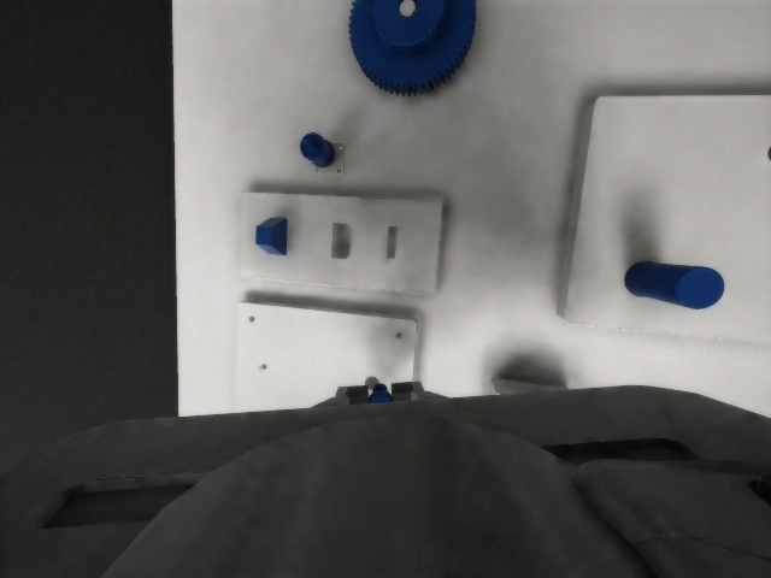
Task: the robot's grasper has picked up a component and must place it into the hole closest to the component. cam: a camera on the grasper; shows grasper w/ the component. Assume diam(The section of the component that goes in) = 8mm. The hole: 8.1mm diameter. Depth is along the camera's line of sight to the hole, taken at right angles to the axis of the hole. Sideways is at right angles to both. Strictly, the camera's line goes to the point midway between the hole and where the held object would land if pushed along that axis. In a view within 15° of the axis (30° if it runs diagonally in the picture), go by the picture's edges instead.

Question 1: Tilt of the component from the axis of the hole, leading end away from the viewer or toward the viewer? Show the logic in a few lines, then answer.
Leading end at (380, 390)
20 mm back along its center line: (380, 401)
If it were straight, that would be at (372, 406)
The difference has a component of 8.0 px toward the viewer
At about 1.88 px/mm, that's 8.0 / 1.88 = 4.3 mm
Its tail end leans asin(4.3 / 20) = 12° that way, so its leading end points away from the viewer
Final answer: away

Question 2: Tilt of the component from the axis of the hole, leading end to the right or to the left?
left

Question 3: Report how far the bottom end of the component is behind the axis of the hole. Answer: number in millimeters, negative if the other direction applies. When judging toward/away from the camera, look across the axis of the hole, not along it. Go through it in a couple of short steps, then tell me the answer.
Leading end at (380, 390), hole at (371, 383)
Gap along the axis ≈ 9.1 mm
Pushed straight in, it lands at (383, 383)
Its miss has a component of 5.2 px toward the viewer
Scale that way ≈ 1.62 px/mm
Offset = 5.2 / 1.62 = 3.2 mm
Final answer: -3.2
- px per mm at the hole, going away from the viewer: 1.6
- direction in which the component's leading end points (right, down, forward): [-0.03, 0.01, 1.00]
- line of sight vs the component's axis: 16°
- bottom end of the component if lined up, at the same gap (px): (368, 389)
